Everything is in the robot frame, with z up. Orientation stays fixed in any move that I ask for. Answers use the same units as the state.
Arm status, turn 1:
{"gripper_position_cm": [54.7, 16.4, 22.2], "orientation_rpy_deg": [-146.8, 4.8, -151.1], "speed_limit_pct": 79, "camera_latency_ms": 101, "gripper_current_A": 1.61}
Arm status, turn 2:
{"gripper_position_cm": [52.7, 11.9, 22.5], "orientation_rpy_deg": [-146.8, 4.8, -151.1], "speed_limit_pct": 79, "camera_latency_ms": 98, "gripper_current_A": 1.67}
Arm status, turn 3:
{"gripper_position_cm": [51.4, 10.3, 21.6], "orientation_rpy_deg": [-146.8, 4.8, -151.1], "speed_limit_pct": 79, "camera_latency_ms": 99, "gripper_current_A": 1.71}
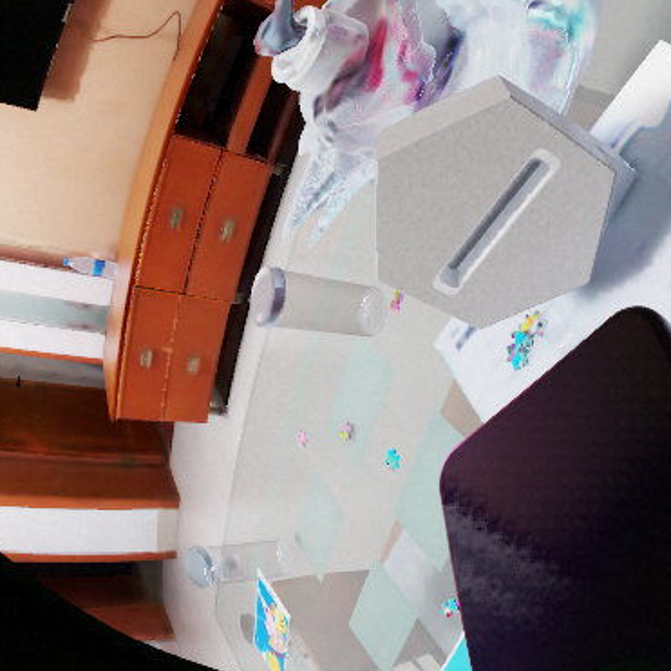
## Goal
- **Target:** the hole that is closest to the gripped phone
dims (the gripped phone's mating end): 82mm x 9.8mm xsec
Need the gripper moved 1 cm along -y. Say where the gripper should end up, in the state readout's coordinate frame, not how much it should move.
[51.4, 9.3, 21.6]

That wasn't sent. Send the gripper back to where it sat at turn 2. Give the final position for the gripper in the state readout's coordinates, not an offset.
[52.7, 11.9, 22.5]
